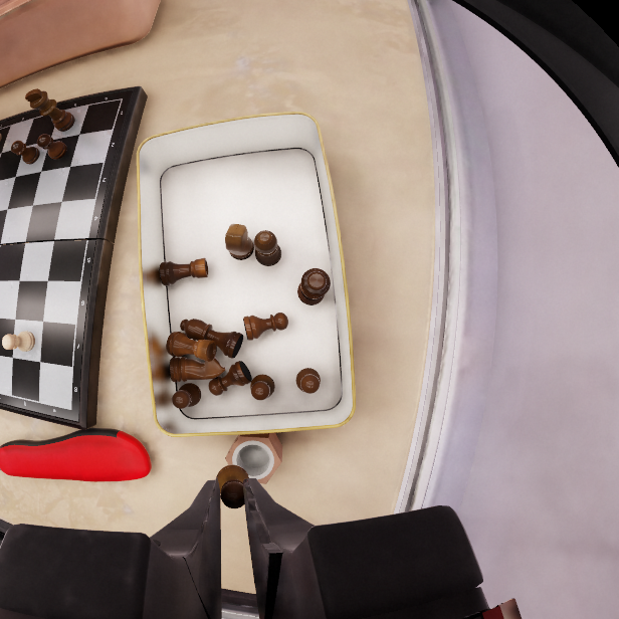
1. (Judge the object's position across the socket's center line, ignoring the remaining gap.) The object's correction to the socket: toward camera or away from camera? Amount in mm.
Away from camera, 4 mm.
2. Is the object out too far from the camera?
No
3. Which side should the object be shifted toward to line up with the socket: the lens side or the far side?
the far side
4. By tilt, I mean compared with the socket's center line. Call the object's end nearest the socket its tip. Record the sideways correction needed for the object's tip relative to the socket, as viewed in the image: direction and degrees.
Right, 8.8°
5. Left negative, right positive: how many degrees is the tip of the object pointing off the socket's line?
-8.8°
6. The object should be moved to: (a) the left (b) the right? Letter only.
b
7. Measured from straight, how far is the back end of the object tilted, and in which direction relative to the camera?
8.6°, toward the camera
